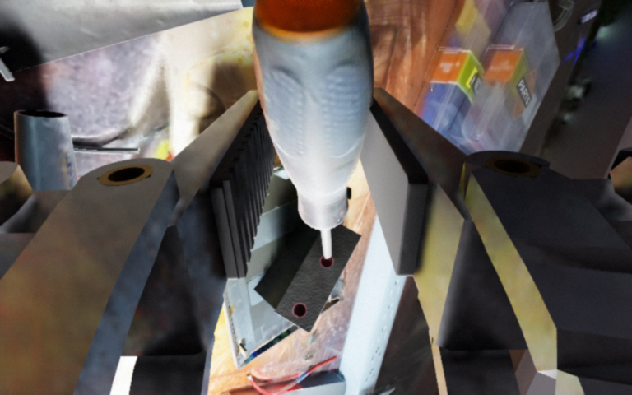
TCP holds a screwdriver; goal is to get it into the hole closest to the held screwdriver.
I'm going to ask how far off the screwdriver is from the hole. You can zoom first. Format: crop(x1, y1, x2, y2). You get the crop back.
crop(290, 200, 390, 300)
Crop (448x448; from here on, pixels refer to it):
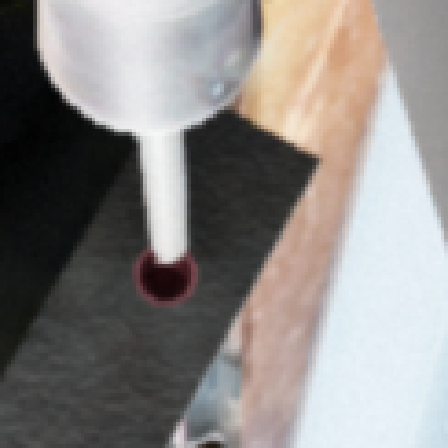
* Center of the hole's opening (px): (165, 274)
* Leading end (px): (170, 257)
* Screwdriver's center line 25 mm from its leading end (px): (168, 204)
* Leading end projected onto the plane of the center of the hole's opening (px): (169, 260)
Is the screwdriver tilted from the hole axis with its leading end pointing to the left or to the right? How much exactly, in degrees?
3.4° right
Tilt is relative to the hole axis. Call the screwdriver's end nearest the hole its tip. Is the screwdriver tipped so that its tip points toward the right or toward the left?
Its tip points toward the right.
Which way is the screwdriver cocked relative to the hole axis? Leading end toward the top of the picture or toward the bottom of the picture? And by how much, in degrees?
7.6° down
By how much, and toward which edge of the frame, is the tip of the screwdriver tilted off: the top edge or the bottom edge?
7.6° toward the bottom edge
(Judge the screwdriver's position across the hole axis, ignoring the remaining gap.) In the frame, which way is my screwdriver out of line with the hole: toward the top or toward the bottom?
top
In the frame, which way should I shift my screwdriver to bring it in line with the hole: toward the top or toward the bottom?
bottom
